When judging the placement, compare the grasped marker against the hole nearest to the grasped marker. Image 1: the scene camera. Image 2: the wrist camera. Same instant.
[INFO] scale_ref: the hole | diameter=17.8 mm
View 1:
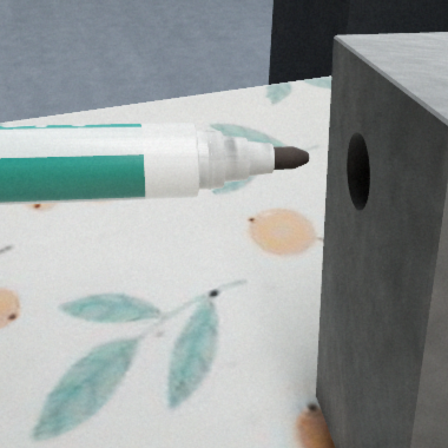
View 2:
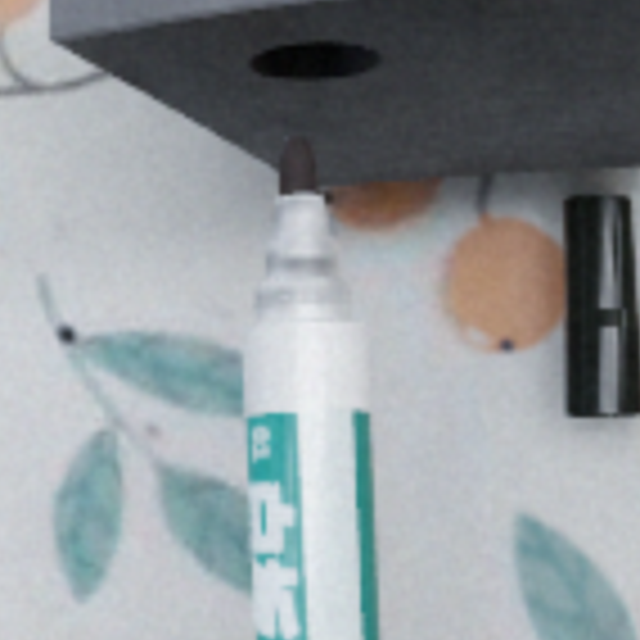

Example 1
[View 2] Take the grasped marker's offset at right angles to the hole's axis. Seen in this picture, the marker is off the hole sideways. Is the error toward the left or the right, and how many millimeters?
Toward the left, 2.9 mm
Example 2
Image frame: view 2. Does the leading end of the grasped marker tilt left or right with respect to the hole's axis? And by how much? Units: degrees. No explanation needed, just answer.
0°
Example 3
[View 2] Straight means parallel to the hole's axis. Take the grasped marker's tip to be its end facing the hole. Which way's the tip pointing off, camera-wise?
Away from the camera.
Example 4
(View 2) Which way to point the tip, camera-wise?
Toward the camera.
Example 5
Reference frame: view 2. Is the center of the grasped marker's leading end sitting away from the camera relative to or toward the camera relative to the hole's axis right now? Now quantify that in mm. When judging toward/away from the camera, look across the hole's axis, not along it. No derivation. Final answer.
Toward, 2.8 mm
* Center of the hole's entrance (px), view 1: (357,171)
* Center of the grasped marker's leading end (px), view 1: (308,157)
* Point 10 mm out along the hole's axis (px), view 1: (315,174)
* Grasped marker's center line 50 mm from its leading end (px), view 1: (81,163)
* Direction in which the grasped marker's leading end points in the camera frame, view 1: [0.98, -0.06, 0.19]
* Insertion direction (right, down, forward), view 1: [0.98, -0.08, 0.16]
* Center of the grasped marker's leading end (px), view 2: (296,137)
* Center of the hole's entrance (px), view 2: (315,62)
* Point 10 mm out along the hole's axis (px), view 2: (318,132)
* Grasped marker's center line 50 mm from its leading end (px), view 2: (312,515)
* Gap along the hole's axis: 11.2 mm
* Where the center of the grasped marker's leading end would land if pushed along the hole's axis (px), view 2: (293,57)
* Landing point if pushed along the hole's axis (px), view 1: (356,154)
